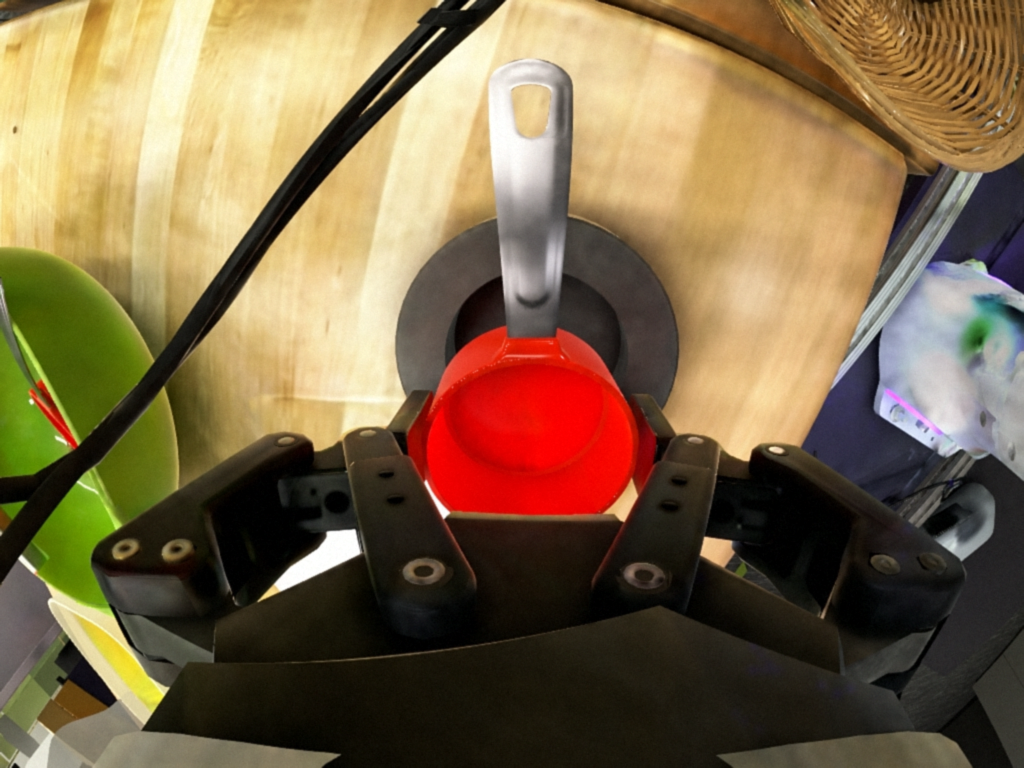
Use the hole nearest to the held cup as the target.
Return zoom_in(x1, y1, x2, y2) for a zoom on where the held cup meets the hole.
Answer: zoom_in(330, 150, 760, 580)
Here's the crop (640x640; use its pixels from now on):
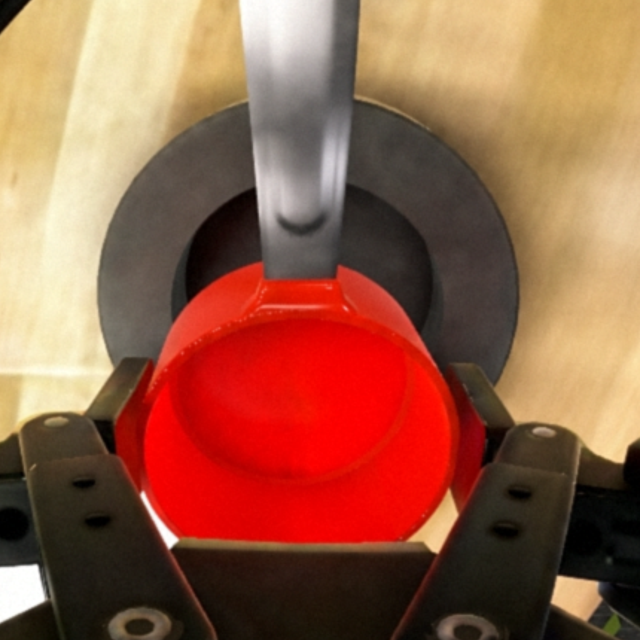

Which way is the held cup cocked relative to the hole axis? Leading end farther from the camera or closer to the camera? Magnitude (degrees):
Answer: Closer, 1.4°

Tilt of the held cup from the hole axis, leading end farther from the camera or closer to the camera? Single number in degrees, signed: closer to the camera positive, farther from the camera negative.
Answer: 1.4

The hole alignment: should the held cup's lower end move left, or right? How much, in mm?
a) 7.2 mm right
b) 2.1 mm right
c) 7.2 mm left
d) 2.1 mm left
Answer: b

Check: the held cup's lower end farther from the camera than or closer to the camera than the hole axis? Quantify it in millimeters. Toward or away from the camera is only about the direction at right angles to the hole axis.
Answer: Farther, 12.3 mm

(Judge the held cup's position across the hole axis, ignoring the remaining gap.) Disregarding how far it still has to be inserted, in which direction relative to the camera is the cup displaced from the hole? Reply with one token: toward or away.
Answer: away

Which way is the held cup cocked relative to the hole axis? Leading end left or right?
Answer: Left

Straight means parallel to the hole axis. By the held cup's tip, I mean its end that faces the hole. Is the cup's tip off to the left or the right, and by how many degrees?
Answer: The left, 4.9°
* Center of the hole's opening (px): (306, 314)
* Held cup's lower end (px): (292, 381)
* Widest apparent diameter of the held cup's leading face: 260 px
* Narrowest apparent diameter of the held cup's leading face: 230 px
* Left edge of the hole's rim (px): (170, 303)
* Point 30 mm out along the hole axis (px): (303, 369)
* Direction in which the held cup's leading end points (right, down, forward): [-0.01, -0.43, 0.90]
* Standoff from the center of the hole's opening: 11.2 mm
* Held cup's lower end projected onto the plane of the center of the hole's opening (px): (294, 360)
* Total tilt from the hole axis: 5.0°
